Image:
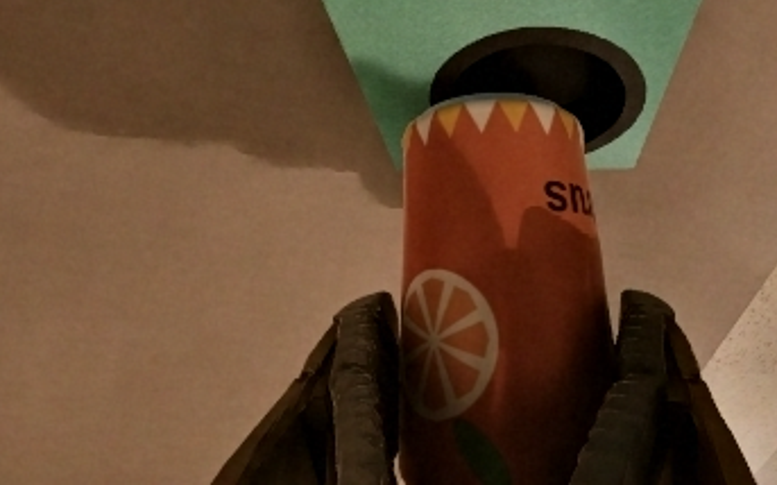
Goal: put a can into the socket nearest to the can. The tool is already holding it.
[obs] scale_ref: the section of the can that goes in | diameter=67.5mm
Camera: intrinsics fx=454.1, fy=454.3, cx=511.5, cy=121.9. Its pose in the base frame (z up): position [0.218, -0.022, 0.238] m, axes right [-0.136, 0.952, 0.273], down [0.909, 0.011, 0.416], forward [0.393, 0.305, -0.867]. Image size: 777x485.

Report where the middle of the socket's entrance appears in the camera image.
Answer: (537, 107)
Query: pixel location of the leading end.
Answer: (492, 122)
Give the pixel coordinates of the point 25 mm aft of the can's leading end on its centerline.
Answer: (496, 185)
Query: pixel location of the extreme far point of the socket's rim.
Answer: (534, 153)
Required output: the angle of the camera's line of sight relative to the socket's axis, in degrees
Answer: 52°
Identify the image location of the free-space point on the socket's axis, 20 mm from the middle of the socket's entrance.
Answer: (539, 150)
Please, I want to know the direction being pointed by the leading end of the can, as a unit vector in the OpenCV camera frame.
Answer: [-0.08, -0.92, 0.38]
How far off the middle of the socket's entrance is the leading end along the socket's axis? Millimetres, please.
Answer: 7.0 mm
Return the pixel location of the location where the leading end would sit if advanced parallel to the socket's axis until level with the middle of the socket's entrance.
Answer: (492, 107)
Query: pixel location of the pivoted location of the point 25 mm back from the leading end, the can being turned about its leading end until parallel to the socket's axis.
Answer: (490, 179)
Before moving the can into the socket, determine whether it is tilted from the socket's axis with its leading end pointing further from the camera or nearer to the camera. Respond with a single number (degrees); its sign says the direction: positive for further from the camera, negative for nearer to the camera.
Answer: -14
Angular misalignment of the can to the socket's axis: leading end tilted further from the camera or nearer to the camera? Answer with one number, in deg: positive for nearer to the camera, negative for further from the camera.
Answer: +14
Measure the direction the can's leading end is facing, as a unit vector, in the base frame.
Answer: [-0.68, 0.03, -0.73]
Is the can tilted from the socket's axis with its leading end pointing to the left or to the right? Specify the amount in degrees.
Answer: Left, 4°
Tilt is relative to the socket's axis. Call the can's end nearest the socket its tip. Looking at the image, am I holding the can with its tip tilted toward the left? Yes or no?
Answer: Yes
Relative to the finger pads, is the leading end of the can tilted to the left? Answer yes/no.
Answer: Yes
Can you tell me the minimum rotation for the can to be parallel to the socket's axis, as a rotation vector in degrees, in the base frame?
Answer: [6, -12, -6]
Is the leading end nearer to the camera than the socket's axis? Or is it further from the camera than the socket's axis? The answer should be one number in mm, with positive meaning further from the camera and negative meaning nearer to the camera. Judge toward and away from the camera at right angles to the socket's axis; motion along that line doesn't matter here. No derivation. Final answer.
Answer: +0.2
